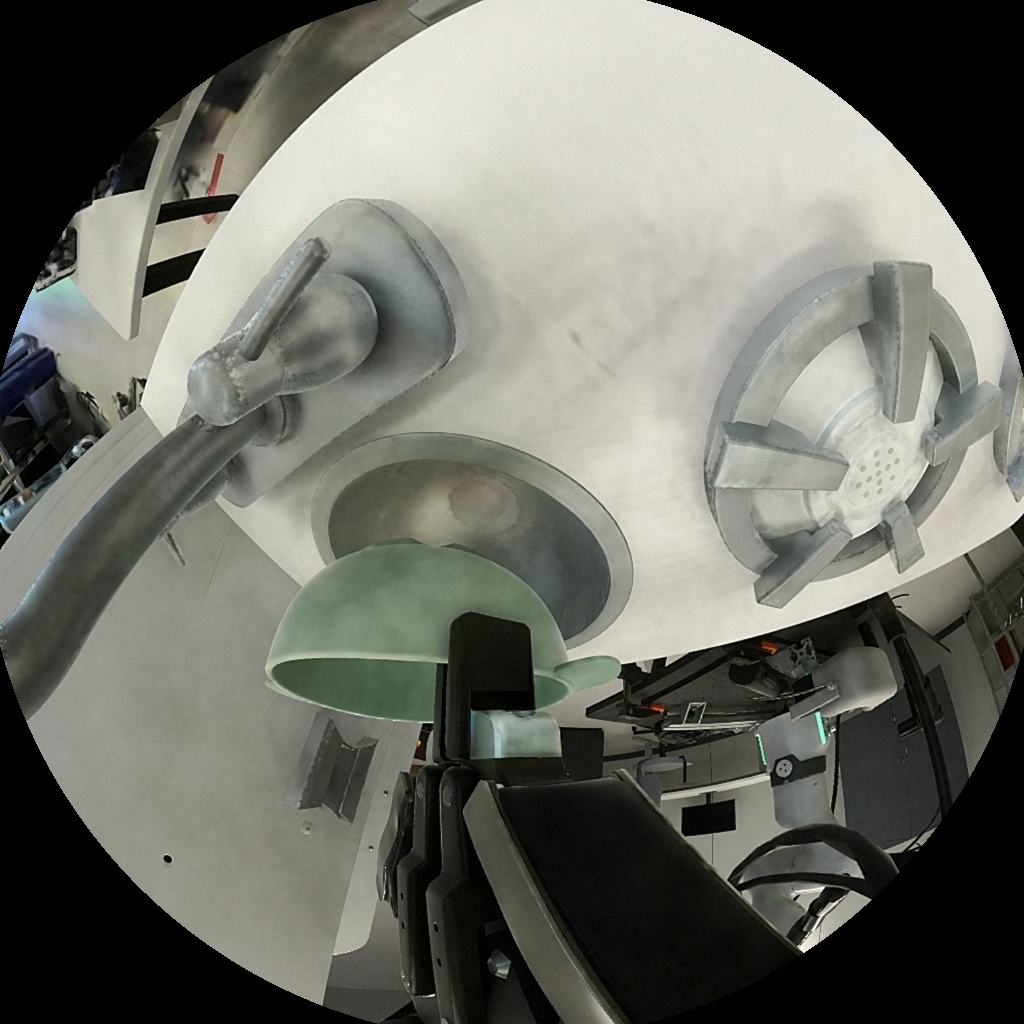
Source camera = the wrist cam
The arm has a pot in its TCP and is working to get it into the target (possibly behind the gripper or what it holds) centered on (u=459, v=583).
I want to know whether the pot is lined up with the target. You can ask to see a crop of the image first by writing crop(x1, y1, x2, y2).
crop(120, 120, 740, 740)
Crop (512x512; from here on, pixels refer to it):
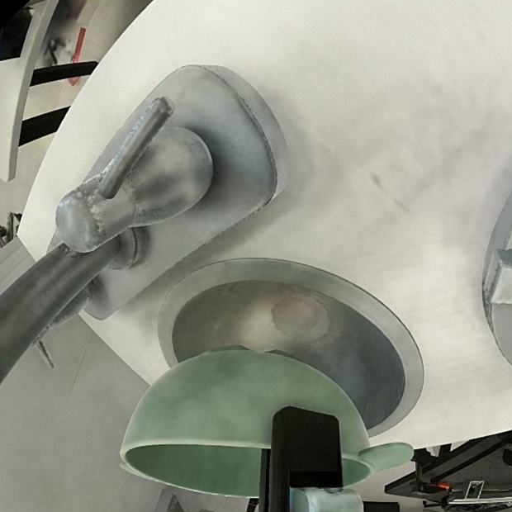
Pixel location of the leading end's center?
(251, 383)
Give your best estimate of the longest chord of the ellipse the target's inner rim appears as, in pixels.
238
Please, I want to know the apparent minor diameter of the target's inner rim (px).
147
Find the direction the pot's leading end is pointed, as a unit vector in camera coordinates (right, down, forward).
[-0.07, -0.75, 0.65]
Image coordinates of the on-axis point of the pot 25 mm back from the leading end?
(249, 424)
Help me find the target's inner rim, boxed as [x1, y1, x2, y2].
[172, 281, 402, 439]
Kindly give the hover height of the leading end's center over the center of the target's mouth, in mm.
10.6
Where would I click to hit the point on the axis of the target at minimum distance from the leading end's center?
(276, 397)
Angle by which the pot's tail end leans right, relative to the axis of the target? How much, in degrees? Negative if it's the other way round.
14
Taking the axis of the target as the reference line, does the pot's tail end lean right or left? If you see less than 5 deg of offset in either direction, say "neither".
Right
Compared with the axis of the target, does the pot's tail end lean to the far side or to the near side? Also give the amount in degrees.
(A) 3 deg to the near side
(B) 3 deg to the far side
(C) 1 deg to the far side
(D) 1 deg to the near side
B
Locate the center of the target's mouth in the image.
(280, 382)
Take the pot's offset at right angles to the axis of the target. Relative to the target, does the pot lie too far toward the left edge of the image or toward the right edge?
It lies too far toward the left edge.
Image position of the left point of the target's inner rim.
(170, 340)
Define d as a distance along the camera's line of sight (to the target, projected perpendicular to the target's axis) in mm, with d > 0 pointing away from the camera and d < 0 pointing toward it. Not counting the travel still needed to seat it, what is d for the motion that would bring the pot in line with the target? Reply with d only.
5.6
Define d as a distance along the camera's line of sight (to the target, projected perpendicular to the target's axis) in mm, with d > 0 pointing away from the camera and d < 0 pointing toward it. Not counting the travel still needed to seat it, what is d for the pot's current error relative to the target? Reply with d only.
-5.6
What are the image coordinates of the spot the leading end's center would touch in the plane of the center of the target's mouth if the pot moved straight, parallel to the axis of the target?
(257, 368)
